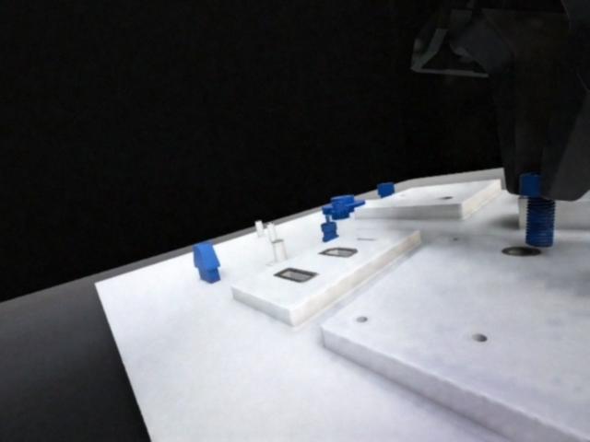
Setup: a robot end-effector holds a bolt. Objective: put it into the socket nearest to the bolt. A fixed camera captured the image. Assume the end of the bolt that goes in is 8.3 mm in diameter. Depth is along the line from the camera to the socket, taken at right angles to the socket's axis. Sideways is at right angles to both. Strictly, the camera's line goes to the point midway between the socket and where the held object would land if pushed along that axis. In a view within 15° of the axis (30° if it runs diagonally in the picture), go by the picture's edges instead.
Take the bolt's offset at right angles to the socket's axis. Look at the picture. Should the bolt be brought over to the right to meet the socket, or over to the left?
left

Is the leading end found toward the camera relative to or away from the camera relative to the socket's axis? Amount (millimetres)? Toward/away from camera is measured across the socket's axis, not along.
Toward, 1.4 mm

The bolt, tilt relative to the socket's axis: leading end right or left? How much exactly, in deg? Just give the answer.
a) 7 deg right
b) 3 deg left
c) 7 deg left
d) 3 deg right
b

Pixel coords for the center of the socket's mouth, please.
(520, 251)

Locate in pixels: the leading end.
(538, 244)

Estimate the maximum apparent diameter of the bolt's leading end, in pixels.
28 px

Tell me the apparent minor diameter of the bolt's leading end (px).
6 px

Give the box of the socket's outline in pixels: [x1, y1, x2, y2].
[507, 248, 535, 254]

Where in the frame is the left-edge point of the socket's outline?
(507, 250)

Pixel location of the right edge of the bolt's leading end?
(553, 244)

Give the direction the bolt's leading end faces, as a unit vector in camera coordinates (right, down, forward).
[0.15, 0.97, 0.20]

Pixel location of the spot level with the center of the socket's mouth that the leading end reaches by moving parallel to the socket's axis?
(539, 253)
